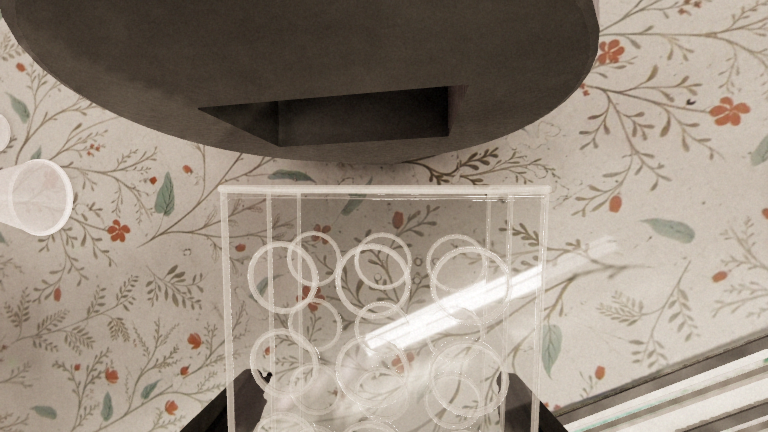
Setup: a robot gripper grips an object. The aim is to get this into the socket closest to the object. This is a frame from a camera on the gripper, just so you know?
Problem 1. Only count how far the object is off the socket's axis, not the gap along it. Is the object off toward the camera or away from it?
toward
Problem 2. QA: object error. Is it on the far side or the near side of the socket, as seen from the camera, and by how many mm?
Near side, 15.5 mm
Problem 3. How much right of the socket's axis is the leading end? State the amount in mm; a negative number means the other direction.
+11.8
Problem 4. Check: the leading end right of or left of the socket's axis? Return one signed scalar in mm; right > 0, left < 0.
+11.8
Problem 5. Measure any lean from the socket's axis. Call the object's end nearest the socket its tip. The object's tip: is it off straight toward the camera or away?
Toward, by 3°.
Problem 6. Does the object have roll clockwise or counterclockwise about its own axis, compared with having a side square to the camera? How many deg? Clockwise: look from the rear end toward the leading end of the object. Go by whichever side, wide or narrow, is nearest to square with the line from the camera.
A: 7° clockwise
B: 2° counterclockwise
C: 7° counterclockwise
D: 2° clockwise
C
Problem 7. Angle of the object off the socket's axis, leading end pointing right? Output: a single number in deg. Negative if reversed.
+2
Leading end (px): [383, 188]
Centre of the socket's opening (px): [346, 124]
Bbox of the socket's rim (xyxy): [195, 84, 469, 147]
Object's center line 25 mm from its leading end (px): [383, 269]
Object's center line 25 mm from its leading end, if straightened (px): [385, 270]
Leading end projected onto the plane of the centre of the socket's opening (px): [381, 107]
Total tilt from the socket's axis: 3°
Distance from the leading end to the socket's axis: 19.5 mm
